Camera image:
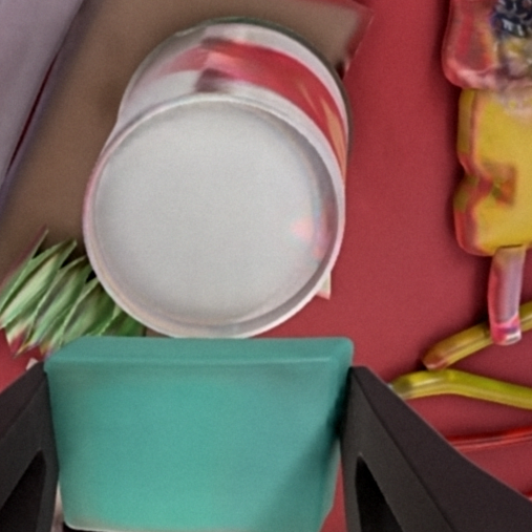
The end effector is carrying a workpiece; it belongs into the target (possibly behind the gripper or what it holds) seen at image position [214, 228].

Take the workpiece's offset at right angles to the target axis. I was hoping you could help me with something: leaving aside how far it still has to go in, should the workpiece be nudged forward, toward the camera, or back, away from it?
forward

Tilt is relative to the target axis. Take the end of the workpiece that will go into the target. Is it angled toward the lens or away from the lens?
Away from the lens

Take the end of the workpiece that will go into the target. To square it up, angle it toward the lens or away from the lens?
Toward the lens
